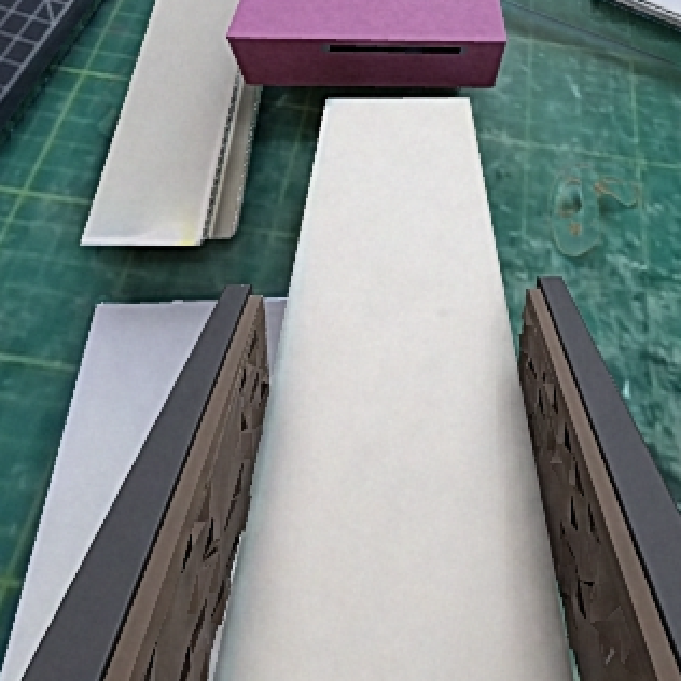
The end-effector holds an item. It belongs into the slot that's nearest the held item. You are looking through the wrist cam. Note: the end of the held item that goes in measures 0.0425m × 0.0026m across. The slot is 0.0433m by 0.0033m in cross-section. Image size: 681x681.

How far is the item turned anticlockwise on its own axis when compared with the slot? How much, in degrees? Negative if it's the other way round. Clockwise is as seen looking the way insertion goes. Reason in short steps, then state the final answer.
Across its leading end, its midline runs from (326, 101) to (468, 98)
Matched to the slot, that would run from (326, 100) to (467, 99)
So it's rolled about 1° anticlockwise
=> 1
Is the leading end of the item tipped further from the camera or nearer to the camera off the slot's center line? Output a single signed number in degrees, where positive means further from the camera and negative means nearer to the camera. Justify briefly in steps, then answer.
If it were straight, the item would be seen about 57° from end-on
It's seen about 43° from end-on
Its tail end leans 57 - 43 = 14° nearer to the camera, so its leading end points further from the camera
=> 14
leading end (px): (398, 99)
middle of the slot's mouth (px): (394, 49)
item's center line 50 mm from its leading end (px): (397, 269)
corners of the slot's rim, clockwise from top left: (327, 45), (460, 47), (459, 53), (328, 51)
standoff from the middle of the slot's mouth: 17.9 mm
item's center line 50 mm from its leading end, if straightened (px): (392, 293)
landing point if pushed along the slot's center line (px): (399, 52)
